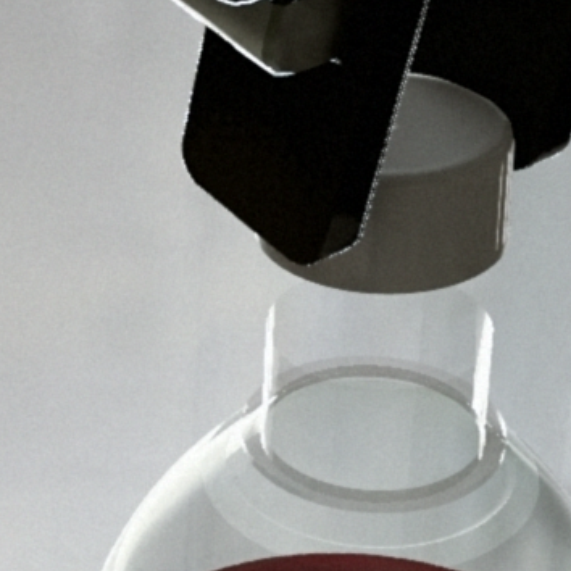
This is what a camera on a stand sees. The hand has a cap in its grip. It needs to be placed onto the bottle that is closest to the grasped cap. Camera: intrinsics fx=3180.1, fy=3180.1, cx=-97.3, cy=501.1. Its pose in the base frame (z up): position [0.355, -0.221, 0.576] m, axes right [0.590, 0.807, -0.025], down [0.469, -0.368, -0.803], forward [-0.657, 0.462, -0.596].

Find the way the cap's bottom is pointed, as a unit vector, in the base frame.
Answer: [0.04, -0.01, -1.00]
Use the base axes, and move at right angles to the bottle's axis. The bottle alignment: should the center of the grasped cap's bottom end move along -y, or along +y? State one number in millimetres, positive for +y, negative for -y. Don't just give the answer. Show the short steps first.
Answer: Move right ≈ 0.6 mm, along [0.71, 0.70, 0.00]
Move to the far side ≈ -13.0 mm, along [-0.70, 0.71, 0.00]
y: 0.6 × 0.7 + -13.0 × 0.71 = -8.8 mm
Final answer: -8.8
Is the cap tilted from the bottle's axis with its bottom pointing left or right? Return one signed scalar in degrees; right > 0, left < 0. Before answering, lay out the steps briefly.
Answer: Bottom at [381, 230]
10 mm back along its center line: [385, 148]
If it were straight, that would be at [387, 150]
The difference has a component of 2.3 px left
At about 9.45 px/mm, that's 2.3 / 9.45 = 0.2 mm
Its top leans asin(0.2 / 10) = 1° that way, so its bottom points right
Final answer: 1
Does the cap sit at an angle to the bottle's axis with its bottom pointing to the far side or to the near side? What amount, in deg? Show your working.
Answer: If it were straight, the cap would be seen about 58° from end-on
It's seen about 61° from end-on
Its top leans 61 - 58 = 3° to the far side, so its bottom points to the near side
Final answer: Near side, 3°
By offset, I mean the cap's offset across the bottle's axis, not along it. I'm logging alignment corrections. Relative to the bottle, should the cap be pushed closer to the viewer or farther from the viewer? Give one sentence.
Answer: It should be pushed closer to the viewer.
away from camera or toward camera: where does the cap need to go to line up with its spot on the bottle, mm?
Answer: toward camera, 13.0 mm
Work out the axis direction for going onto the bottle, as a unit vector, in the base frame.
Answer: [0.00, 0.00, -1.00]
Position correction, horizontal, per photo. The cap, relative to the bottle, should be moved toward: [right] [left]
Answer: Right
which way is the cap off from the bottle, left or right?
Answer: left
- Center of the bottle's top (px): [372, 424]
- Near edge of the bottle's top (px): [367, 503]
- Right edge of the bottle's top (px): [507, 434]
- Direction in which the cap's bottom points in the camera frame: [0.04, 0.83, 0.56]
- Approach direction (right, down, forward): [0.03, 0.80, 0.60]
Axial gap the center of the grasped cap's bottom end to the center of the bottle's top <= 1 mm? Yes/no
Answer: No
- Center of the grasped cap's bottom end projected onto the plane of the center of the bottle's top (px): [372, 358]
